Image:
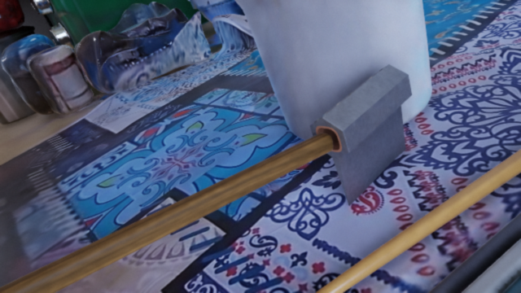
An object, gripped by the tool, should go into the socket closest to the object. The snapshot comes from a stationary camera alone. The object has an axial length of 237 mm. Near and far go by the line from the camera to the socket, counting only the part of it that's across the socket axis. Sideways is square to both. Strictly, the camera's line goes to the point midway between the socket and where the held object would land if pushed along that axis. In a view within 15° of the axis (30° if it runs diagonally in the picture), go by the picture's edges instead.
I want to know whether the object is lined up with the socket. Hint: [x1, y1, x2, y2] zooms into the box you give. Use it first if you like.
[270, 110, 370, 210]
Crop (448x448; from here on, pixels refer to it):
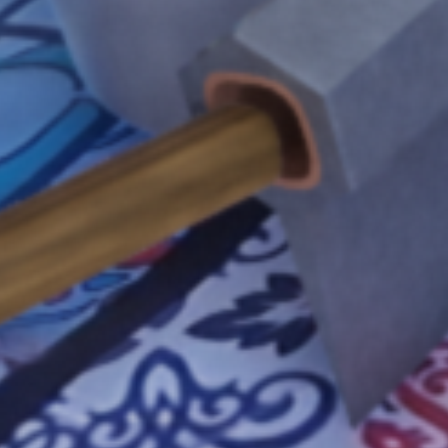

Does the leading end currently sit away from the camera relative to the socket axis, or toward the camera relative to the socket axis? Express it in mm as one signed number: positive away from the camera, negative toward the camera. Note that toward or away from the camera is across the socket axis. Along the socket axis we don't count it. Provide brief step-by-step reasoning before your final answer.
Leading end at (256, 139), socket at (261, 130)
Gap along the axis ≈ 0.6 mm
Pushed straight in, it lands at (260, 135)
Its miss has a component of 3.4 px away from the camera
Scale that way ≈ 7.09 px/mm
Offset = 3.4 / 7.09 = 0.5 mm
So: +0.5

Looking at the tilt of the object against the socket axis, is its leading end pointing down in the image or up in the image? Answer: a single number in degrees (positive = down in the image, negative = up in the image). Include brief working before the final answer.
Leading end at (256, 139)
10 mm back along its center line: (167, 183)
If it were straight, that would be at (181, 203)
The difference has a component of 24.3 px up in the image
At about 12.22 px/mm, that's 24.3 / 12.22 = 2.0 mm
Its back end leans asin(2.0 / 10) = 12° that way, so its leading end points down in the image
So: +12

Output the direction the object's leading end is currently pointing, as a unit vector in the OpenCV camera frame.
[0.81, -0.37, 0.45]

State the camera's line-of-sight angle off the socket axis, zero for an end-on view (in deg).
53°

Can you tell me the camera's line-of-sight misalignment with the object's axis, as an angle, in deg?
54°
